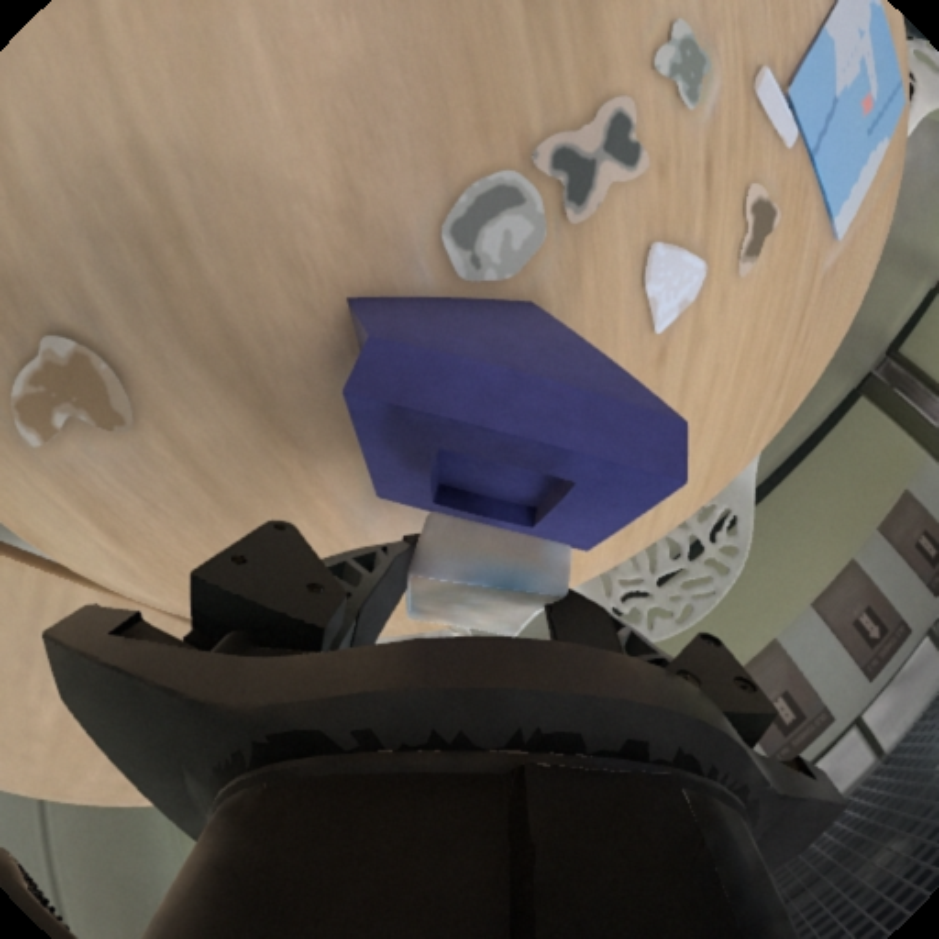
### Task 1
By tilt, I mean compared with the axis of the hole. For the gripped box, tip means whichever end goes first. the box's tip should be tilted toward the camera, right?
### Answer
yes

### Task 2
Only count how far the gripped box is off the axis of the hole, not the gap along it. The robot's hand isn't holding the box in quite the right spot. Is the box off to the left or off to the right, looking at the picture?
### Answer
It's off to the right.

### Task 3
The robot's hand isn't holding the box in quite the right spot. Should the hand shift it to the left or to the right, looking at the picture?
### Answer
It should shift it to the left.
